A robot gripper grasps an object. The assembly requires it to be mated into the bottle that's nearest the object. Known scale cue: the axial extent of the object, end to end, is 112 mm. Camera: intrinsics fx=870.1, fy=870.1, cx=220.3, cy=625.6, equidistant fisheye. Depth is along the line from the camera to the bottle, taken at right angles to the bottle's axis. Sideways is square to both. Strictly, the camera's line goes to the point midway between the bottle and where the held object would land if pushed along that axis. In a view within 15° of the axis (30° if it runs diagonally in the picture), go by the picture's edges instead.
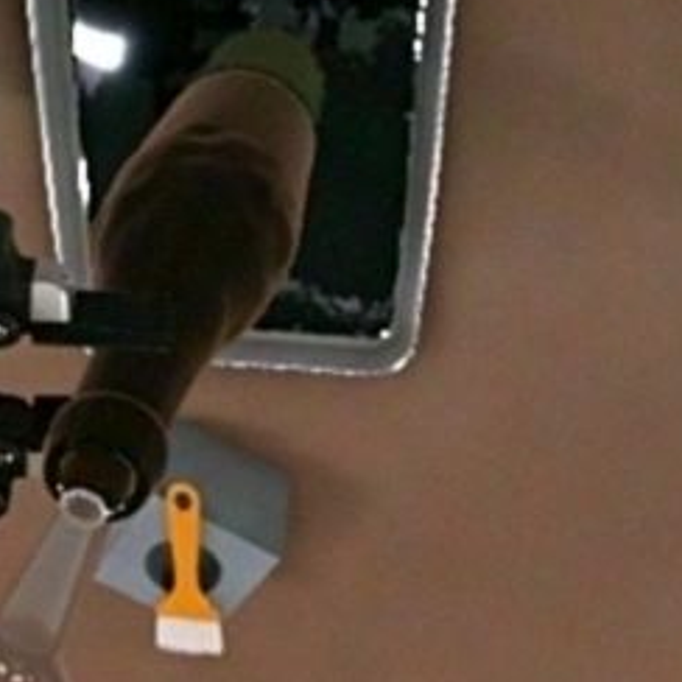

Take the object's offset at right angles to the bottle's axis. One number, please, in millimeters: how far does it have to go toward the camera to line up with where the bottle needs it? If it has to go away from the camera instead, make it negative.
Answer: +2.2 mm
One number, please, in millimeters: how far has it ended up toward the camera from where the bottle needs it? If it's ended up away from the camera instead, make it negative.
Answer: -2.2 mm
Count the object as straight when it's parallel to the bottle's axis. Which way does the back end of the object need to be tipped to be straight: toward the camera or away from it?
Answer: The back end needs to be tipped toward the camera.
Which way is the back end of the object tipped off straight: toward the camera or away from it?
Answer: The back end is tipped away from the camera.
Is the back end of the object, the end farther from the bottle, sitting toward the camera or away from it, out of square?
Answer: Away from it
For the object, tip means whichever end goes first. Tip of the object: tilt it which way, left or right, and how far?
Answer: 3.5° to the left
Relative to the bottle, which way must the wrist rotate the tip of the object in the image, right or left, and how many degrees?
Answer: Left, 3.5 degrees
